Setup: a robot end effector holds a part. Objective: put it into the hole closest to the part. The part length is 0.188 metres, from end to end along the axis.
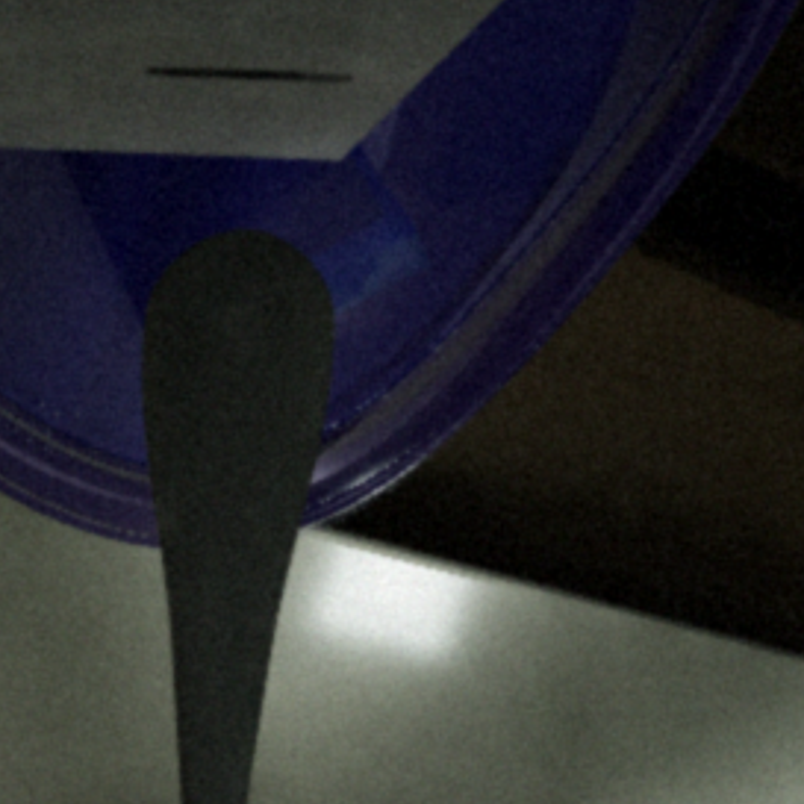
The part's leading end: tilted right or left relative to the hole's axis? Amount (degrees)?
left, 1°
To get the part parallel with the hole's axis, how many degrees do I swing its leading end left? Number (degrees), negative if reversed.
-1
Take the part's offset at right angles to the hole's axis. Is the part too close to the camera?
Yes.
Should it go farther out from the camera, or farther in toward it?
Farther out from the camera, 5.4 mm.
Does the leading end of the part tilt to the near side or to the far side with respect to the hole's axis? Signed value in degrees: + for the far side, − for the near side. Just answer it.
2
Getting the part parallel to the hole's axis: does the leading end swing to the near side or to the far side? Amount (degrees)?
near side, 2°
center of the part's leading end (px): x=244, y=229
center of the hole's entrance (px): x=250, y=74
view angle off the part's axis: 80°
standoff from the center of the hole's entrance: 16.9 mm
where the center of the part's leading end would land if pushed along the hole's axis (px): x=257, y=61
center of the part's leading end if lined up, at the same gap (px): x=238, y=236
